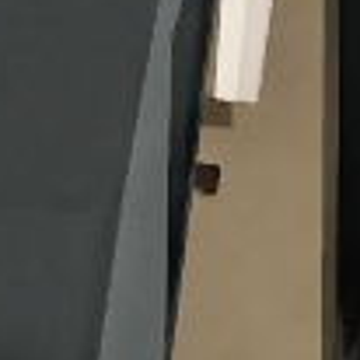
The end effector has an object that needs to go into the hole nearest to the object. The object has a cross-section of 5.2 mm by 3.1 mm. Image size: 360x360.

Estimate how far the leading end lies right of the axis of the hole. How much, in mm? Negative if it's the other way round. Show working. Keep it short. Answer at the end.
Leading end at x=237, y=89, hole at x=195, y=177
Gap along the axis ≈ 14.4 mm
Pushed straight in, it lands at x=232, y=124
Its miss has a component of 31.9 px right
Scale that way ≈ 7.78 px/mm
Offset = 31.9 / 7.78 = 4.1 mm
=> 4.1
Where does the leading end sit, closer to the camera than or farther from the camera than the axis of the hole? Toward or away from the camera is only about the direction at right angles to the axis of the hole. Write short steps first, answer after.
Leading end at x=237, y=89, hole at x=195, y=177
Gap along the axis ≈ 14.4 mm
Pushed straight in, it lands at x=232, y=124
Its miss has a component of 57.2 px farther from the camera
Scale that way ≈ 7.47 px/mm
Offset = 57.2 / 7.47 = 7.7 mm
=> farther
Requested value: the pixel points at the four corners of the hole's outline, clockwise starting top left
x=173, y=158, x=221, y=165, x=217, y=196, x=168, y=189
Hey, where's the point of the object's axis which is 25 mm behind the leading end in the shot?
x=246, y=7
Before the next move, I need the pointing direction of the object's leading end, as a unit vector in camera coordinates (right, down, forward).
[0.05, 0.41, 0.91]
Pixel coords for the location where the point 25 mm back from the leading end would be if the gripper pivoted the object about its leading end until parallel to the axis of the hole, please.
x=247, y=18
